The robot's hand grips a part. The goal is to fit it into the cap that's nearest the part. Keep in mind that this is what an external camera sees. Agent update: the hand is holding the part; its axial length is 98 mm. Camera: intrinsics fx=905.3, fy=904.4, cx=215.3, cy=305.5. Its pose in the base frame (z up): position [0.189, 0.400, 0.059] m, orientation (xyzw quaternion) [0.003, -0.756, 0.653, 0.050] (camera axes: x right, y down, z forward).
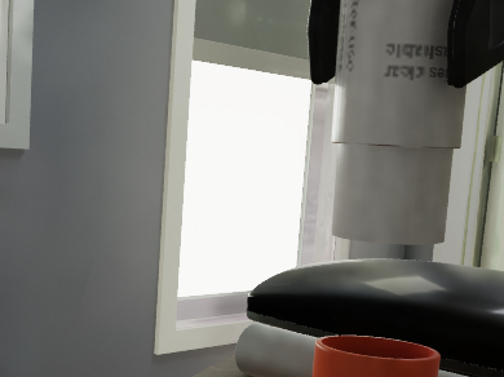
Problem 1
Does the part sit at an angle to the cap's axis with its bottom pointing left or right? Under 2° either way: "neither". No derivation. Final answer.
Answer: neither
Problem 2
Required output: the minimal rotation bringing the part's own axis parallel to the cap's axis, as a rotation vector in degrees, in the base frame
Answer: [3, -2, 0]
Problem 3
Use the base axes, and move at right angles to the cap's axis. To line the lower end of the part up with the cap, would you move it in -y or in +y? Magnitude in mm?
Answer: 0 mm
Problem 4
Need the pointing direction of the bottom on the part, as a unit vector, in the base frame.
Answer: [-0.04, -0.05, -1.00]
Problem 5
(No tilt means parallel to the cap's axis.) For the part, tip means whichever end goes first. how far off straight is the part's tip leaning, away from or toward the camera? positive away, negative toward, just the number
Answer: +4°
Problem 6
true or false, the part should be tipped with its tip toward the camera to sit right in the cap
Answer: true
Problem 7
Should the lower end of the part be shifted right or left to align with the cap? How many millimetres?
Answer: 0 mm
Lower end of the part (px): (387, 237)
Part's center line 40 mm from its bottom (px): (403, 41)
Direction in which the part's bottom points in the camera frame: [-0.04, 0.98, 0.20]
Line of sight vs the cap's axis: 80°
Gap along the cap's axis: 24 mm
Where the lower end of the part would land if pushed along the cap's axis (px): (375, 346)
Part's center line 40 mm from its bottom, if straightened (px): (408, 42)
